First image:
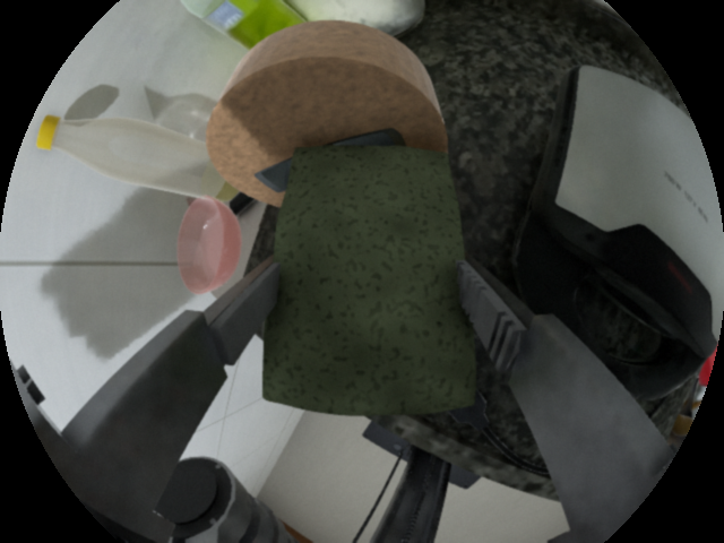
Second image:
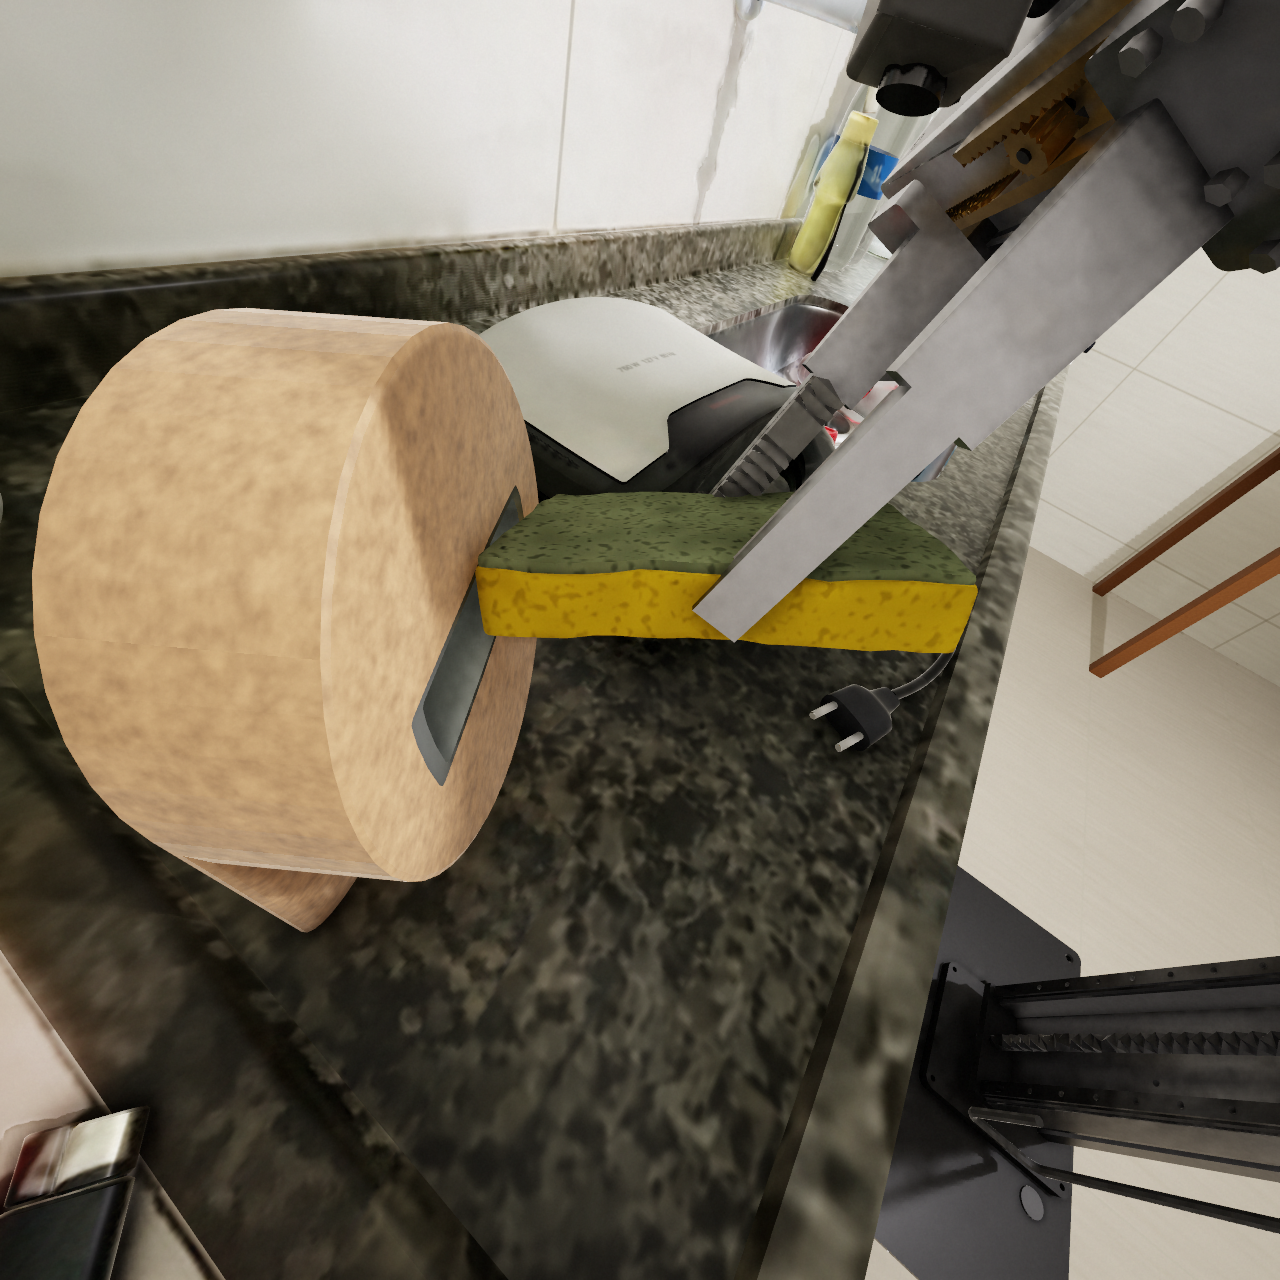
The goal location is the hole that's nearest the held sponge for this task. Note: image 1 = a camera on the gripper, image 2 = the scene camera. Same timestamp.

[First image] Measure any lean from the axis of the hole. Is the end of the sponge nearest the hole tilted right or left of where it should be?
right
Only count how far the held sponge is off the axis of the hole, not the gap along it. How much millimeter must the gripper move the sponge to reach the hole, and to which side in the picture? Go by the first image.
22.8 mm to the left
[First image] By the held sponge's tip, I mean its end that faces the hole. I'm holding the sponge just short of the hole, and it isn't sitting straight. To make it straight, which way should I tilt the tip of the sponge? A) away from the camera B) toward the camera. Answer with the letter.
B
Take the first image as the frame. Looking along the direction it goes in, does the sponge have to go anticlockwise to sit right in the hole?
Yes
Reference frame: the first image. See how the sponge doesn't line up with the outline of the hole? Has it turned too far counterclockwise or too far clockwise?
clockwise
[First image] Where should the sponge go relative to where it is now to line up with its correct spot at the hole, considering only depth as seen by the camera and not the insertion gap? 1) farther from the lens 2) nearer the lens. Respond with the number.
1
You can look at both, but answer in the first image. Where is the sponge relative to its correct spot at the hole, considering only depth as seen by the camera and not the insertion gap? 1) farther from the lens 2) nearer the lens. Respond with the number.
2
